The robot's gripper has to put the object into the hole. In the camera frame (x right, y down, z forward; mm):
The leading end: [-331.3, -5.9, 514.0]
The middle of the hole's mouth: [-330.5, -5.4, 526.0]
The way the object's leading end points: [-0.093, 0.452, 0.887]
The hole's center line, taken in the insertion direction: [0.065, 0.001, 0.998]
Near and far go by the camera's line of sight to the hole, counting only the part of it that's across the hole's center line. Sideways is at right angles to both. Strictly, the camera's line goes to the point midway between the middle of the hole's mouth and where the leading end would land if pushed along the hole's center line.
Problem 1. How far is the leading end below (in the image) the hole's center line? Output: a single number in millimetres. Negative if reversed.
-0.5
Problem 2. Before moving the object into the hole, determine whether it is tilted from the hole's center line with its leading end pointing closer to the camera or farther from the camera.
farther
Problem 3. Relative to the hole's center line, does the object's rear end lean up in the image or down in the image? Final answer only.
up
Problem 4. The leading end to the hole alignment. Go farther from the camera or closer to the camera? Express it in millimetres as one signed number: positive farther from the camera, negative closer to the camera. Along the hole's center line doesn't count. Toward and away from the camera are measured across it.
0.0
